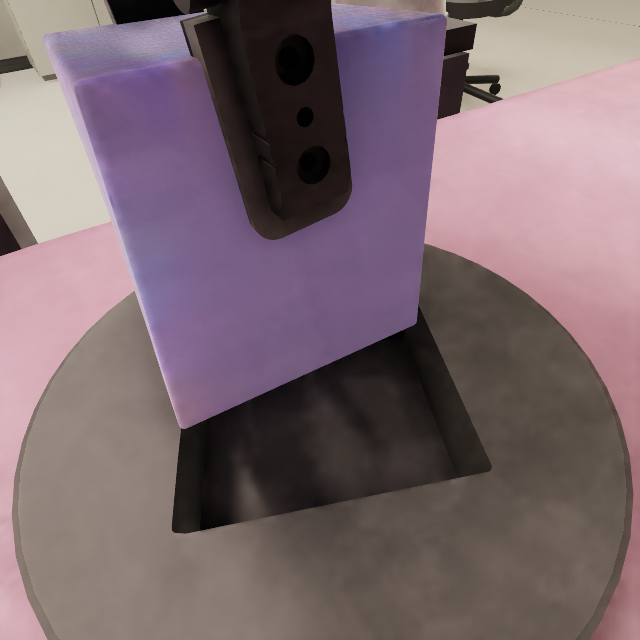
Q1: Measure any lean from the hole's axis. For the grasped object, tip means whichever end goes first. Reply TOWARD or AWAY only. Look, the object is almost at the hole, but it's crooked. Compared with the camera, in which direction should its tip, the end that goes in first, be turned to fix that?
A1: AWAY

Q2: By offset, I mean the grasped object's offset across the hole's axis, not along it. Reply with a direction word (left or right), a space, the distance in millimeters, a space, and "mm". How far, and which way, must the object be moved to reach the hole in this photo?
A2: right 12.5 mm

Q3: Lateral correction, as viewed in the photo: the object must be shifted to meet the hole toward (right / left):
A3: Right

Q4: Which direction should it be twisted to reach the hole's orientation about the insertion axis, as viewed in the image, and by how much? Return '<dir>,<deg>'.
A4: clockwise,19

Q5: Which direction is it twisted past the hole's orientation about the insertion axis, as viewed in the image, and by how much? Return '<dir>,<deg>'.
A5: counterclockwise,19

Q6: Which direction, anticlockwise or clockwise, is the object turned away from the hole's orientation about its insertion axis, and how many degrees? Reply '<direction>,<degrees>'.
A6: anticlockwise,19

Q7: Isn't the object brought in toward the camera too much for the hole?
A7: No
